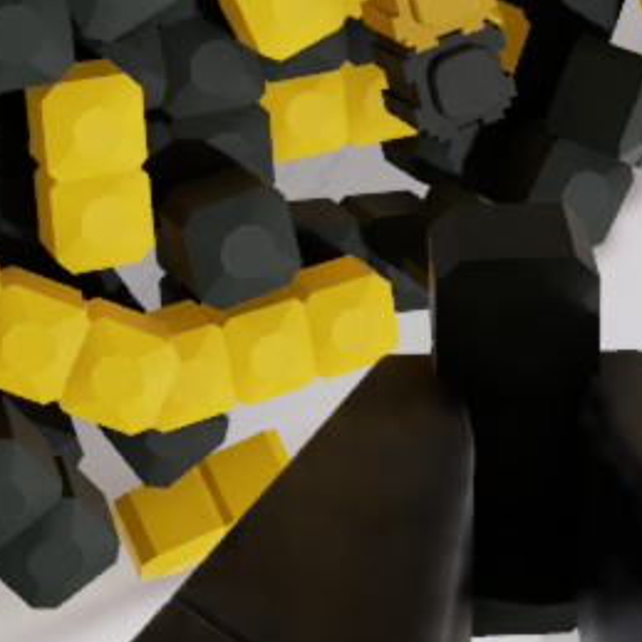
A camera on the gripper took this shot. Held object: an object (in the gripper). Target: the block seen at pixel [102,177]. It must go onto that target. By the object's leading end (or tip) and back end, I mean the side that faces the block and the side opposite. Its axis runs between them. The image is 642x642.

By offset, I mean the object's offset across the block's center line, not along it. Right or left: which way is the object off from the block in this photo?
It's off to the right.
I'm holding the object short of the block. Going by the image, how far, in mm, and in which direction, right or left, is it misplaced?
10.8 mm, right
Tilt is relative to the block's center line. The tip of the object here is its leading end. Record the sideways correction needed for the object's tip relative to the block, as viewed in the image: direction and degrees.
Left, 21°
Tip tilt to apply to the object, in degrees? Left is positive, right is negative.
+21°
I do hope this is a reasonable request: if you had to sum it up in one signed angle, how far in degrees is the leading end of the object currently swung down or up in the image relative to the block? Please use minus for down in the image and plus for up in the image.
+8°
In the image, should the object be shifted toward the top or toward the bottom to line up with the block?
Toward the top
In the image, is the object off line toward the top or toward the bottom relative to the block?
Toward the bottom
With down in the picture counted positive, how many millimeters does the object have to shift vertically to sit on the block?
-1.5 mm
